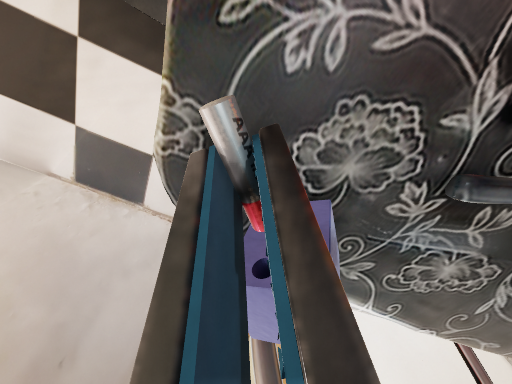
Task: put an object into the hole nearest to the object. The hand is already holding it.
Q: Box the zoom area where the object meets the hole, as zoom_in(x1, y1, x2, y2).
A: zoom_in(130, 120, 350, 340)
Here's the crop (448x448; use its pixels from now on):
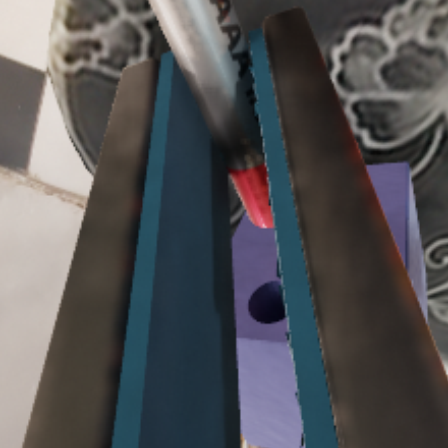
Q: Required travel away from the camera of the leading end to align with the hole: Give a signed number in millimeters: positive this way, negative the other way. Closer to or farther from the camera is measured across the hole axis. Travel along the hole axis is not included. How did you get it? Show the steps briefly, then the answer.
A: Leading end at [278, 213], hole at [272, 300]
Gap along the axis ≈ 21.9 mm
Pushed straight in, it lands at [307, 296]
Its miss has a component of 8.8 px closer to the camera
Scale that way ≈ 3.78 px/mm
Offset = 8.8 / 3.78 = 2.3 mm
=> +2.3
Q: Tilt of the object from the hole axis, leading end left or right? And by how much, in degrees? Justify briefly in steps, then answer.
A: Leading end at [278, 213]
30 mm back along its center line: [216, 61]
If it were straight, that would be at [224, 56]
The difference has a component of 9.8 px left
At about 6.8 px/mm, that's 9.8 / 6.8 = 1.4 mm
Its rear end leans asin(1.4 / 30) = 3° that way, so its leading end points right
=> right, 3°
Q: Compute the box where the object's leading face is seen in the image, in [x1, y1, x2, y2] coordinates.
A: [251, 194, 306, 234]
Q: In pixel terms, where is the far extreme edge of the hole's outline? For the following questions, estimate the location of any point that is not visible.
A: [267, 282]
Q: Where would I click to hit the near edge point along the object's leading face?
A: [286, 230]
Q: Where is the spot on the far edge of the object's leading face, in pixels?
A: [271, 197]
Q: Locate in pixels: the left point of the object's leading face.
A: [252, 224]
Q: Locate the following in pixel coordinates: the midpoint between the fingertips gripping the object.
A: [232, 90]
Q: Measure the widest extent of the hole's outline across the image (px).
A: 53 px
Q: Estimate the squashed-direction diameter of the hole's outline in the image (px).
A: 40 px
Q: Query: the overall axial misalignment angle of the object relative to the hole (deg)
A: 3°
